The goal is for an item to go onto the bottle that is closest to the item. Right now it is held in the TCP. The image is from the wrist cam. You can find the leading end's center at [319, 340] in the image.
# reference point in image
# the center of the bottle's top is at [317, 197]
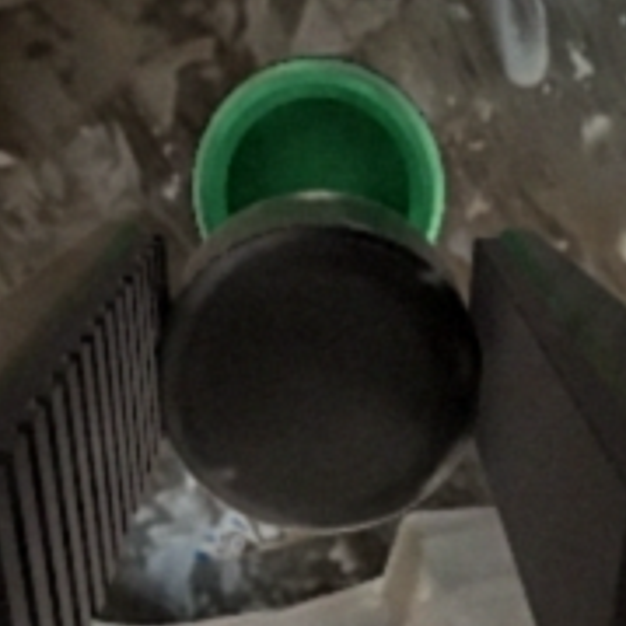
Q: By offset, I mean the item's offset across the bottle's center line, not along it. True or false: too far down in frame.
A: True
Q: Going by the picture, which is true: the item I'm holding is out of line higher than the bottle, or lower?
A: lower
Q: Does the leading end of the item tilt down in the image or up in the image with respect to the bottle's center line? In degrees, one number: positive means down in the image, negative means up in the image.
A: -10.2
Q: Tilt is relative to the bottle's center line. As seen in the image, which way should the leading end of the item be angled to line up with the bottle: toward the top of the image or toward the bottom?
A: bottom
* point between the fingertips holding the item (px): [320, 321]
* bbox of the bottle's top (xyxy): [198, 70, 433, 316]
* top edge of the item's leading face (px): [316, 189]
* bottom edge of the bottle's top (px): [319, 316]
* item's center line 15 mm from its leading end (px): [320, 387]
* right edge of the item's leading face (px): [464, 339]
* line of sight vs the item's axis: 19.1°
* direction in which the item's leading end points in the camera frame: [-0.06, -0.46, 0.88]
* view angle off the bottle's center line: 0.8°
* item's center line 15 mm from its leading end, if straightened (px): [318, 362]
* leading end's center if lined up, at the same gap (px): [316, 198]
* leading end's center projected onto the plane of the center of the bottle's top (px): [319, 336]
